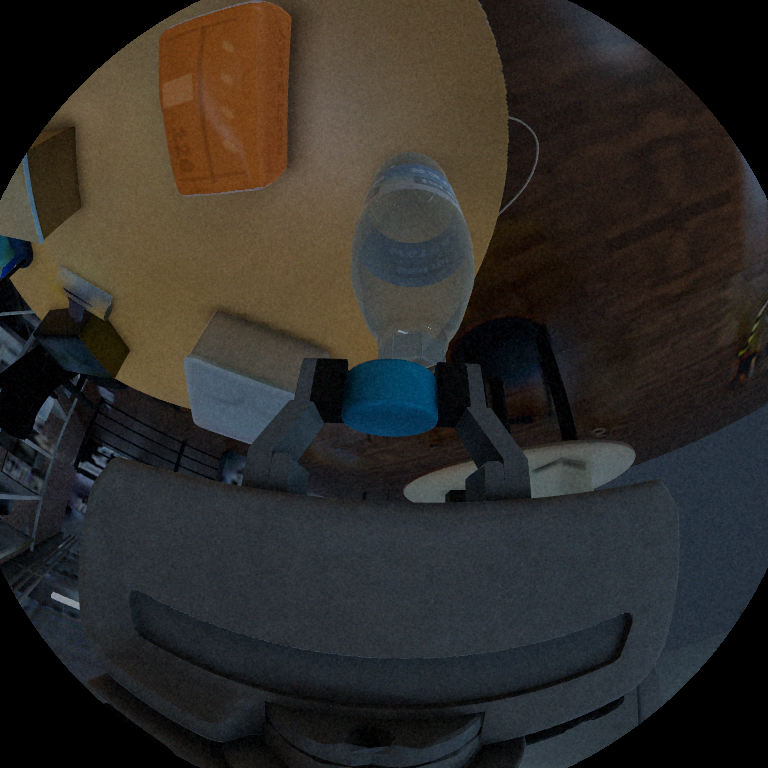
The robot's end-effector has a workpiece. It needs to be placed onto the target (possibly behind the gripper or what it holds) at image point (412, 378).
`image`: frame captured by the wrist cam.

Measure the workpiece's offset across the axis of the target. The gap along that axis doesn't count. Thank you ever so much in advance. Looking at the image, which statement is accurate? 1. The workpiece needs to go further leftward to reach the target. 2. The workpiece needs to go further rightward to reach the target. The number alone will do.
2

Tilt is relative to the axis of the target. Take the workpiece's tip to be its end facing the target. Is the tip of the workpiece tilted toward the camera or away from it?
toward

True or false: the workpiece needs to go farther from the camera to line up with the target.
True

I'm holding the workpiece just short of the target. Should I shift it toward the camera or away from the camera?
I should shift it away from the camera.
